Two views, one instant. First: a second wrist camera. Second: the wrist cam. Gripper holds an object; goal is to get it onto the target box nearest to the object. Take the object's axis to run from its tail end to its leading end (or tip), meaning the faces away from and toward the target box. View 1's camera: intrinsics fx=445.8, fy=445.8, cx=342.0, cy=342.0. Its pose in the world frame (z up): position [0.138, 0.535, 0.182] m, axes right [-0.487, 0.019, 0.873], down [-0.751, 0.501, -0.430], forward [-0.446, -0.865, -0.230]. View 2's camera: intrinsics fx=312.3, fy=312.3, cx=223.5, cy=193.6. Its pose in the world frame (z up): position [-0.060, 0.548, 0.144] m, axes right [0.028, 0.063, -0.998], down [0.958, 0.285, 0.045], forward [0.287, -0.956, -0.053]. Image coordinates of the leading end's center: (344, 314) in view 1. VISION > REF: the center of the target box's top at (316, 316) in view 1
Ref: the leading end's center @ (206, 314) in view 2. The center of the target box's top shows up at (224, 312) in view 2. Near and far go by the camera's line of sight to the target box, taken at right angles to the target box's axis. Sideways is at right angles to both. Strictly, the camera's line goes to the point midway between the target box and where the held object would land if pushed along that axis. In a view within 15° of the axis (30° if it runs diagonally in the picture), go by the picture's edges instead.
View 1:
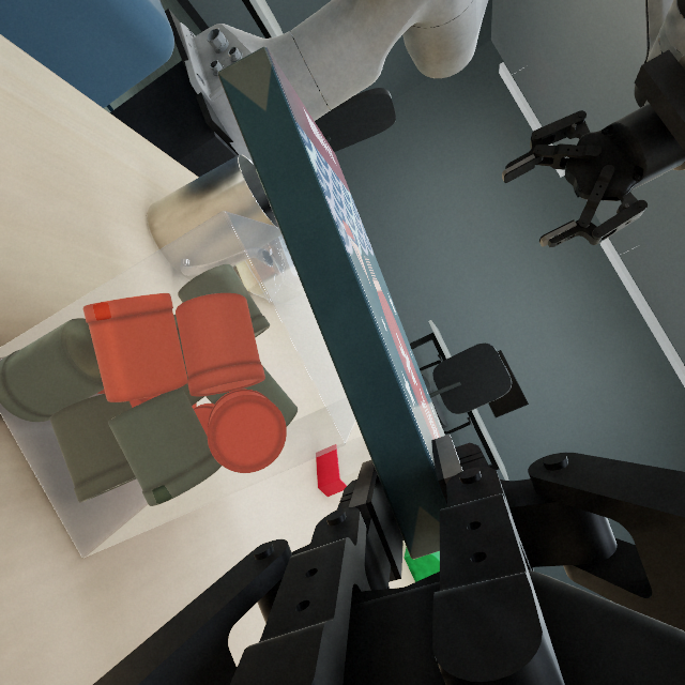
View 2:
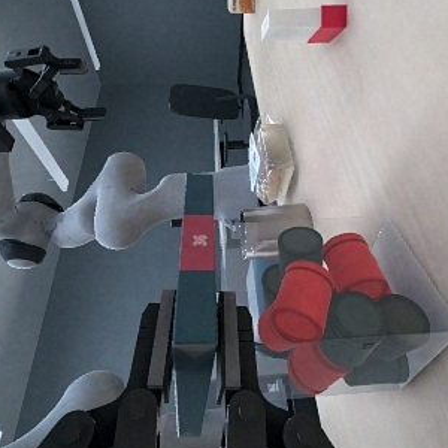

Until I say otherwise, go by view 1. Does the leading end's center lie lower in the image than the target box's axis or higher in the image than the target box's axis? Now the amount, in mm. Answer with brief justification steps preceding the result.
Leading end at (344, 314), target box at (316, 316)
Gap along the axis ≈ 11.4 mm
Pushed straight on, it lands at (319, 327)
Its miss has a component of 11.4 px down in the image
Scale that way ≈ 2.53 px/mm
Offset = 11.4 / 2.53 = 4.5 mm
=> Lower, 4.5 mm
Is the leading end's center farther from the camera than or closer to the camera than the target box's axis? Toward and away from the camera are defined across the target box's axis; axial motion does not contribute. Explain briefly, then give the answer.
View 1: leading end at (344, 314), target box at (316, 316)
View 2: leading end at (206, 314), target box at (224, 312)
Let g be the gap along the axis, d the offset away from view 1's camera, and s the offset downward in view 1
s ≈ 4.5 mm
In view 1 it looks 10.2 mm out along the axis: 0.97 g + 0.26 d = 10.2
In view 2 it looks 0.5 mm across the axis (down is positive): -0.87 d - 0.49 s = 0.5
Solving: g = 11.3 mm, d = -3.1 mm
=> Closer
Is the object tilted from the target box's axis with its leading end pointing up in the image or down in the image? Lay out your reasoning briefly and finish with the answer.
Leading end at (344, 314)
10 mm back along its center line: (368, 305)
If it were straight, that would be at (367, 303)
The difference has a component of 2.4 px down in the image
At about 2.62 px/mm, that's 2.4 / 2.62 = 0.9 mm
Its tail end leans asin(0.9 / 10) = 5° that way, so its leading end points up in the image
=> Up
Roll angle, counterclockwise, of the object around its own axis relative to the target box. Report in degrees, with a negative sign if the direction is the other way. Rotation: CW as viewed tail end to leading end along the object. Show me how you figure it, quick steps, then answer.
Across its leading end, its midline runs from (272, 132) to (414, 489)
Matched to the target box, that would run from (271, 130) to (414, 487)
So it's rolled about 2° clockwise
=> -2
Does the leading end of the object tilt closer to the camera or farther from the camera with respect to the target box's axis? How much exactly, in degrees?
Closer, 1°
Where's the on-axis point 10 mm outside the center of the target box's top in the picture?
(338, 305)
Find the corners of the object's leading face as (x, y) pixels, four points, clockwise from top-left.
(215, 71), (304, 166), (415, 446), (412, 564)
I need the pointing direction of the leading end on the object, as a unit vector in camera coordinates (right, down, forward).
[-0.91, 0.35, 0.20]
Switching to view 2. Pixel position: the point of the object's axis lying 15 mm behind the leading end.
(182, 314)
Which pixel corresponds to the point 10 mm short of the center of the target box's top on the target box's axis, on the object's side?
(208, 313)
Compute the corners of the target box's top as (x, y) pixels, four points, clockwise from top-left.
(220, 222), (230, 346), (228, 405), (220, 292)
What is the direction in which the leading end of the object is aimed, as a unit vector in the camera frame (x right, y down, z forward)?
[0.99, 0.04, 0.09]
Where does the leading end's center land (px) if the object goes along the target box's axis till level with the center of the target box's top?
(224, 313)
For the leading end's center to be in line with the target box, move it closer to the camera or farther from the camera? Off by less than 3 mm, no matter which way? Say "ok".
Farther
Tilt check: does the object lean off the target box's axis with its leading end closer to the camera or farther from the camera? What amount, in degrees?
Farther, 4°
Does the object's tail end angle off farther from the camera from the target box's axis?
No
